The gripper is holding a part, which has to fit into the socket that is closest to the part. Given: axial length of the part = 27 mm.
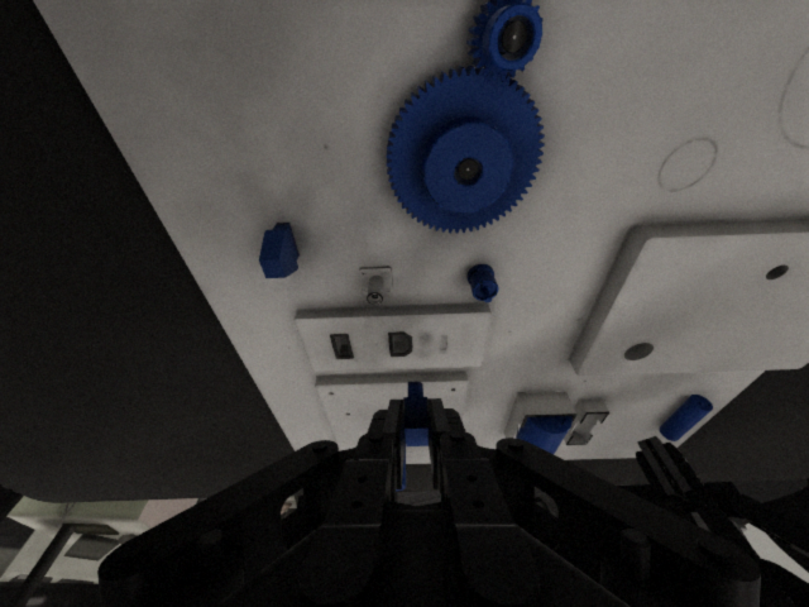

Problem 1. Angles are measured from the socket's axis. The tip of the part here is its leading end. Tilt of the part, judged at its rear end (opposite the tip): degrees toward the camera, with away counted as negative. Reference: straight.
-4°
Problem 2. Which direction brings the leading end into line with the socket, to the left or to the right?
Left
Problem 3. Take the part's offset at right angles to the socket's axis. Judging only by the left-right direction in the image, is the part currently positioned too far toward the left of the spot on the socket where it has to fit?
No
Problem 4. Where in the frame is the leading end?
[415, 389]
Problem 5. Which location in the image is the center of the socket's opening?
[400, 344]
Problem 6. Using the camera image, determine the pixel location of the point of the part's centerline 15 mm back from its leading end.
[416, 415]
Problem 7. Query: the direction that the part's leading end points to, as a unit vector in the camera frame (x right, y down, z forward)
[0.00, -0.70, 0.71]
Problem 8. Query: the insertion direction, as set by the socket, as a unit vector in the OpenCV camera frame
[-0.01, -0.65, 0.76]
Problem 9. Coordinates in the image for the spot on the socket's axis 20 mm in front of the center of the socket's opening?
[400, 370]
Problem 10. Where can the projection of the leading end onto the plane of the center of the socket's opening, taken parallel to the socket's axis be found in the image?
[413, 344]
